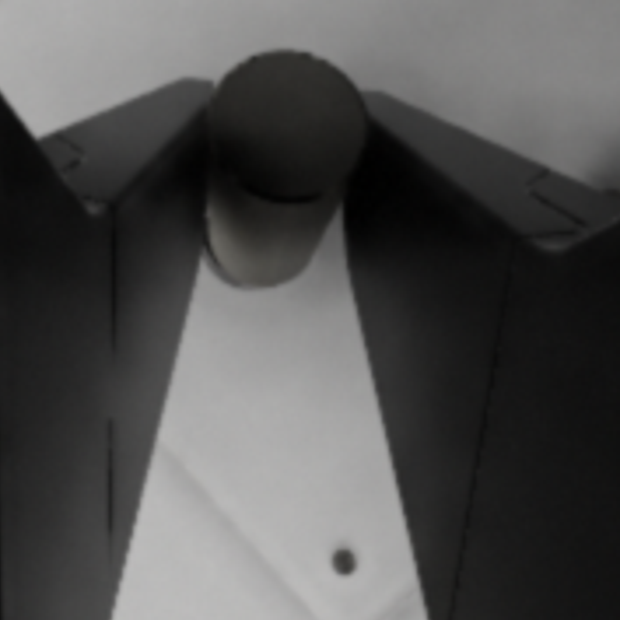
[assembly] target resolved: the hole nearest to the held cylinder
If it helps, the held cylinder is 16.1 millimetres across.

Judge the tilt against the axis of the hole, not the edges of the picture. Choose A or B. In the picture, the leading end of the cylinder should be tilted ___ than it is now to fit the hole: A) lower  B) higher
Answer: B

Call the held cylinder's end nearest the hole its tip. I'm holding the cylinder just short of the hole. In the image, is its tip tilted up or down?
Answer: Down

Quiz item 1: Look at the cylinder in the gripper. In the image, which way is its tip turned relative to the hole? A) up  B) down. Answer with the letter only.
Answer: B

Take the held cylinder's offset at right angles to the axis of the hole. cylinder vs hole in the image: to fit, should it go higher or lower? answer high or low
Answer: low

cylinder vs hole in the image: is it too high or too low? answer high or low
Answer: high

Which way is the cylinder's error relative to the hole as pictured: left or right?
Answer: Right

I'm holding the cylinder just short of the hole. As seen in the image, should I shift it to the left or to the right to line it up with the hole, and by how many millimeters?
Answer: To the left, 1.4 mm

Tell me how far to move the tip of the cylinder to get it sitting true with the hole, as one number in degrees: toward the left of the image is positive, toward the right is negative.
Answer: -2°

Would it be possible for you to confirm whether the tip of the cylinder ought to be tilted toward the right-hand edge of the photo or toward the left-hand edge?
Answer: It ought to be tilted toward the right-hand edge.

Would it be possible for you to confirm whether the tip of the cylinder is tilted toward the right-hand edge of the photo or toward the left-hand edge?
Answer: It is tilted toward the left-hand edge.
